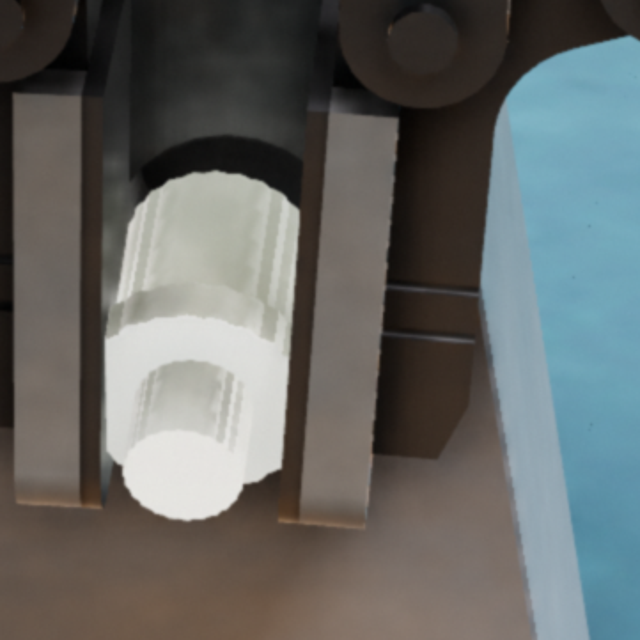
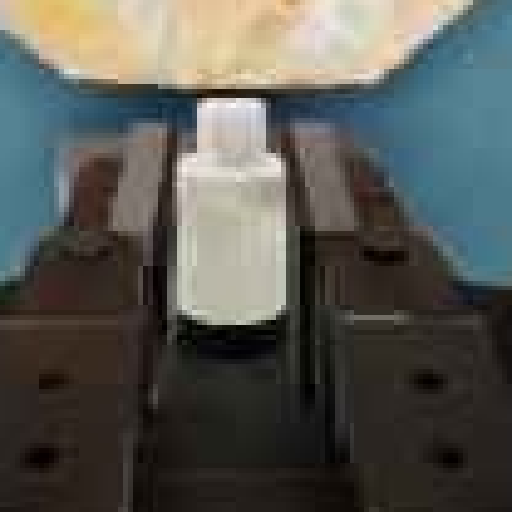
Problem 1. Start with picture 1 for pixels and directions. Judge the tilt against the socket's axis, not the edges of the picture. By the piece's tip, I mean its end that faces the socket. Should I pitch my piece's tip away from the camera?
Yes.

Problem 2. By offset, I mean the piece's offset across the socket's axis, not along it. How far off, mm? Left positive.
1 mm

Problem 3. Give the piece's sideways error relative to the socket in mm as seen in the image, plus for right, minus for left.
-1 mm

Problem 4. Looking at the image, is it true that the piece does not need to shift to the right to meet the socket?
No

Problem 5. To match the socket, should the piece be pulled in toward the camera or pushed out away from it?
Pushed out

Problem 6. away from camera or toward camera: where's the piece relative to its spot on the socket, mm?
toward camera, 2 mm
